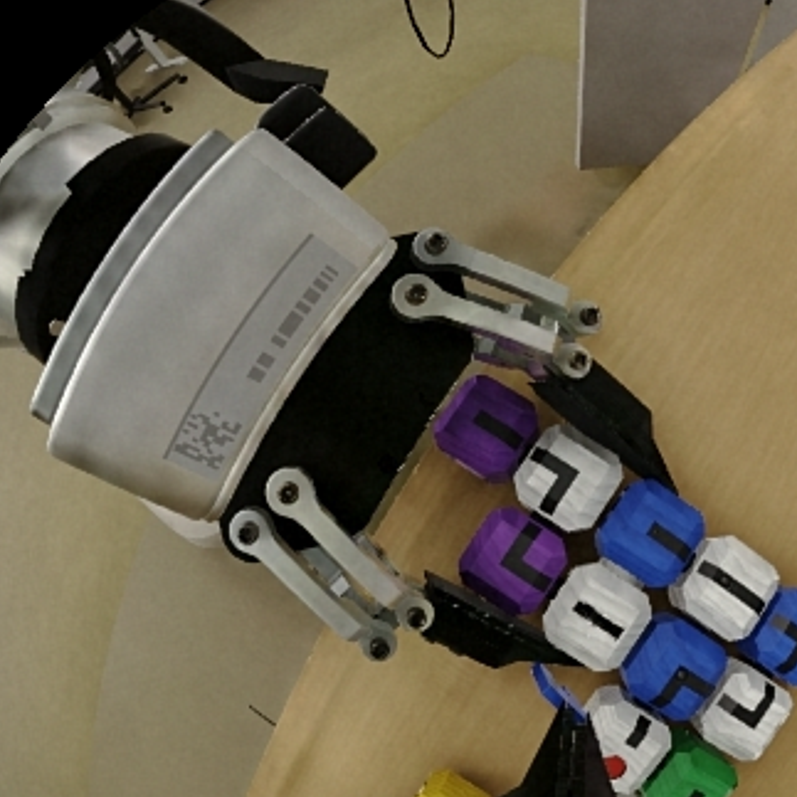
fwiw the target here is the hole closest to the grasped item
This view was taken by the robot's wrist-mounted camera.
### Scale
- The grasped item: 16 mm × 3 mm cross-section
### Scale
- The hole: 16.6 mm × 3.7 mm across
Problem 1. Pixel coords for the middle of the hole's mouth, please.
[598, 620]
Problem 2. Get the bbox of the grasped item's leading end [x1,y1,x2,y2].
[531, 660, 572, 699]
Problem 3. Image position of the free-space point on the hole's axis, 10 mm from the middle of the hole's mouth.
[602, 625]
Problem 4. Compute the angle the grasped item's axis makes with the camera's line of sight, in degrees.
22 deg
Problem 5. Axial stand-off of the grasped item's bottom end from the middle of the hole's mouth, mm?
Unclear from nearly end-on: roughly 4 to 19 mm. A side view would help.
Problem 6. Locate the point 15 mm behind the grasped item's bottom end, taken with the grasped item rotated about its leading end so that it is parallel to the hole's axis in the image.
[551, 695]
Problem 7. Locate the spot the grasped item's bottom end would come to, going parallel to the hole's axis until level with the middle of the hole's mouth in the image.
[552, 671]
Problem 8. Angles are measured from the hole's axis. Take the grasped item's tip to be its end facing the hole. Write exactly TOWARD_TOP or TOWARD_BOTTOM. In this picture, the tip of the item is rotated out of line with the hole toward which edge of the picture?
TOWARD_TOP
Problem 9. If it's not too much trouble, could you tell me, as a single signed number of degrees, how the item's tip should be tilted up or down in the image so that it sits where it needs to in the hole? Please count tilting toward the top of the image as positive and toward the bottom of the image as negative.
-4°
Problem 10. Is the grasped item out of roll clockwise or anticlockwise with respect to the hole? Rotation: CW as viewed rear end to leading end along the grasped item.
clockwise
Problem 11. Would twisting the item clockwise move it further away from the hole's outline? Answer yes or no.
Yes
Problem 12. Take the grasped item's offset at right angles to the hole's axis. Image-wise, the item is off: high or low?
Low
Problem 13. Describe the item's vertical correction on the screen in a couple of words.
Move it up
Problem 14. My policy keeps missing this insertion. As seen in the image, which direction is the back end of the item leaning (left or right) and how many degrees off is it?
Right, 10 degrees
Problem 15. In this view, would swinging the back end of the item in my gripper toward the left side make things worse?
No
